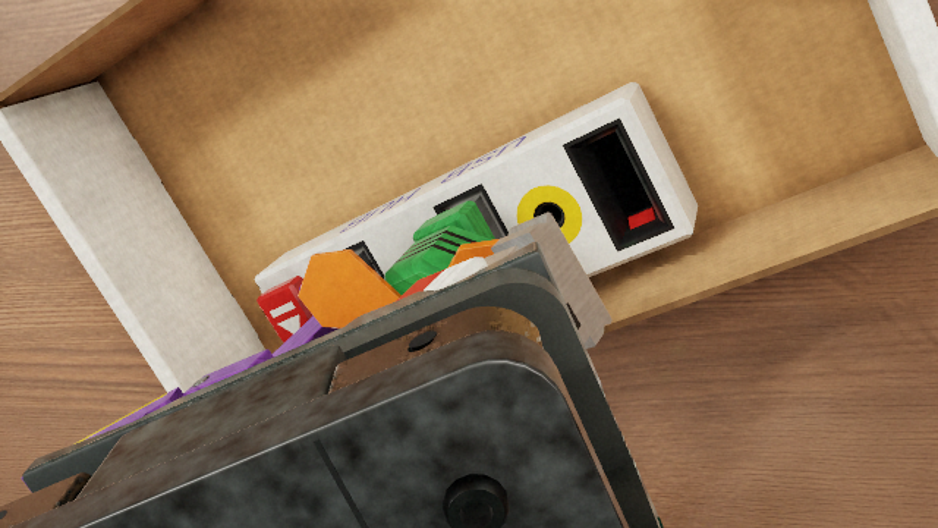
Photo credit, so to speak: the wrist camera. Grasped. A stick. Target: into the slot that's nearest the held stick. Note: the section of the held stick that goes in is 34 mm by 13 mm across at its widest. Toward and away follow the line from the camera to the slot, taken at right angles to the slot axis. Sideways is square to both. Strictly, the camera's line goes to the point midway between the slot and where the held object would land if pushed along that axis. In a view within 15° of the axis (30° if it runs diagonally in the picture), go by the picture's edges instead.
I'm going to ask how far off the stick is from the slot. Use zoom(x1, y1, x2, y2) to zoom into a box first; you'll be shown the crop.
zoom(410, 20, 770, 380)
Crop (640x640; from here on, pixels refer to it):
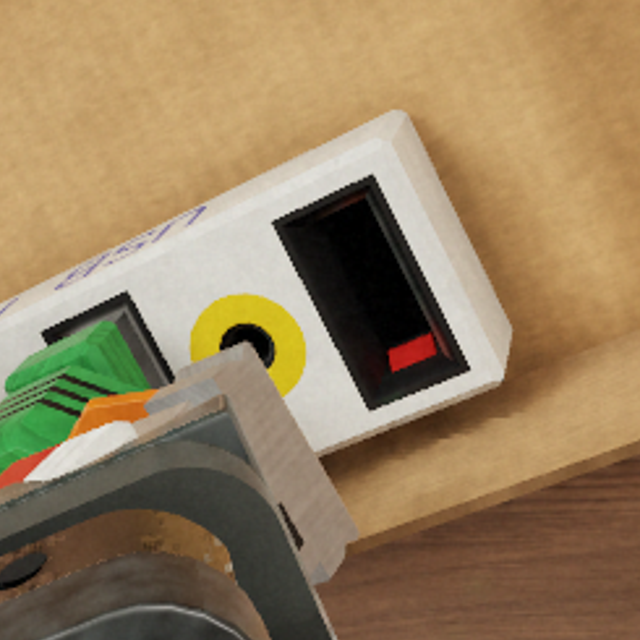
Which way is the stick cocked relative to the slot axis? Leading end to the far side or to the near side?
Near side
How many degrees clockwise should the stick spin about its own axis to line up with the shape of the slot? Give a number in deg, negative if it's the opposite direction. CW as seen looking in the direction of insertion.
2.1
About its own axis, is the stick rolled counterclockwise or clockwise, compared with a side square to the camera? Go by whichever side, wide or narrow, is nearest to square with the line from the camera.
Clockwise
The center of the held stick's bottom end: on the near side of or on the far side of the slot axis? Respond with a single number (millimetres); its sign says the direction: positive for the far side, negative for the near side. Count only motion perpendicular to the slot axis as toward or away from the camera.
-0.1
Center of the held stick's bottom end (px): [275, 446]
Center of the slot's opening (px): [371, 296]
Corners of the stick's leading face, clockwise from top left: [187, 364], [252, 336], [363, 528], [296, 548]
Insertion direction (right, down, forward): [0.29, -0.38, 0.88]
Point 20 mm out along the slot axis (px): [355, 329]
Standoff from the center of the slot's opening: 78.5 mm
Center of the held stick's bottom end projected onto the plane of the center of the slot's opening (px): [354, 287]
